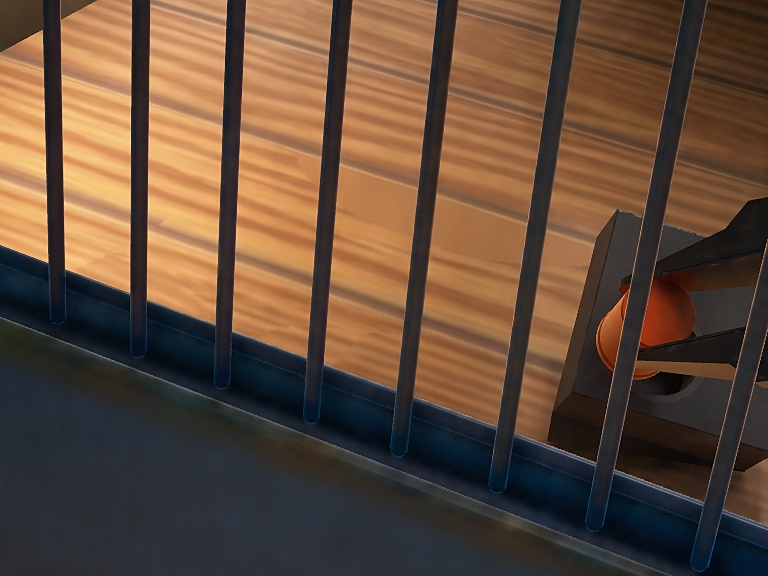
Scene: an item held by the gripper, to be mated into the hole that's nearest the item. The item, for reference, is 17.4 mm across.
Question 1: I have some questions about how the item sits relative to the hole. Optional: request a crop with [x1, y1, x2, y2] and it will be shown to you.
[520, 230, 750, 460]
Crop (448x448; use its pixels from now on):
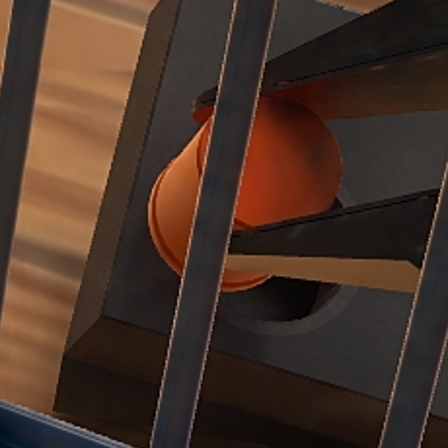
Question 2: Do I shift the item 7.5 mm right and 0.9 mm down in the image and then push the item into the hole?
Yes. It's already straight, so go ahead.
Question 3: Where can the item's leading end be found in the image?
(221, 219)
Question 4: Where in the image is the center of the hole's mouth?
(272, 240)
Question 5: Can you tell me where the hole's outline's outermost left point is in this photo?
(190, 238)
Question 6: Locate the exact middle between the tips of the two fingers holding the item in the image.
(193, 184)
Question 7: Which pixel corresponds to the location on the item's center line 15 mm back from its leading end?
(251, 183)
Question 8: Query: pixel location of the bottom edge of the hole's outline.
(276, 322)
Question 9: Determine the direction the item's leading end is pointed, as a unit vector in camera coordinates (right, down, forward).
[-0.08, 0.30, 0.95]
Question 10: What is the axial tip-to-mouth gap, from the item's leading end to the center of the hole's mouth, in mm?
5.3
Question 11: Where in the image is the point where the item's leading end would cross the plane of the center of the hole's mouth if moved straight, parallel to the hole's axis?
(209, 231)
